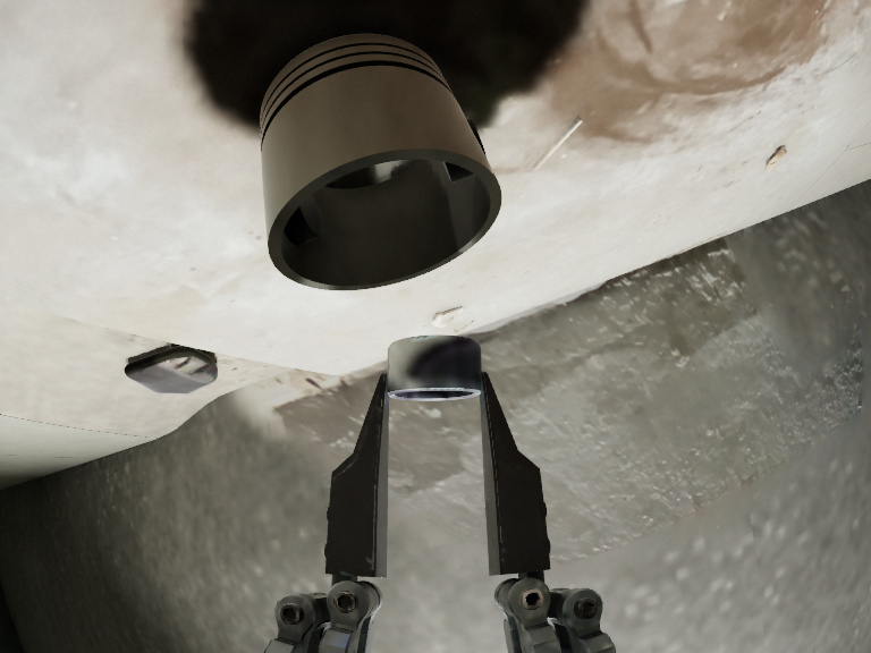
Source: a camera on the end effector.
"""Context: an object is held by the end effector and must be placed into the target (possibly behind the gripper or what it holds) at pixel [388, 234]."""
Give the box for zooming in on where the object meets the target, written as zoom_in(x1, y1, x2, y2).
zoom_in(120, 40, 540, 460)
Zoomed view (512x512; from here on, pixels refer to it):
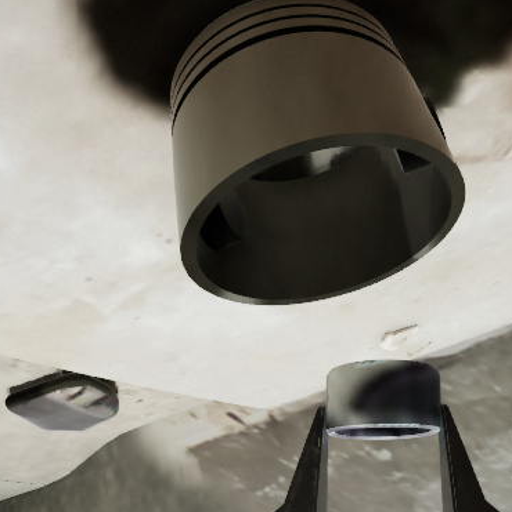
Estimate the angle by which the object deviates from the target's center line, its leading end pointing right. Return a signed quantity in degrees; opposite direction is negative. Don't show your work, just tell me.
15
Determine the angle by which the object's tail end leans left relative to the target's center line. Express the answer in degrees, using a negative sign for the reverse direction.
15
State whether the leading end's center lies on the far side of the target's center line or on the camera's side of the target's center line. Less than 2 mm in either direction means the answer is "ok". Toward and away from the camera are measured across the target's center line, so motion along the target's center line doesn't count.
Far side
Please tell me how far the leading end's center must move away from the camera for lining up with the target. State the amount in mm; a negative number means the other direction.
-34.6
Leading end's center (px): [383, 373]
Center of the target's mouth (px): [327, 237]
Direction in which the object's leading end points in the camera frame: [-0.02, -0.96, 0.29]
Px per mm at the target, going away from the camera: 2.4
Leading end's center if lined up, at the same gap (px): [356, 337]
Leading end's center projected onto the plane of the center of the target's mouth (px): [359, 296]
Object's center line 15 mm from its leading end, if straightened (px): [399, 428]
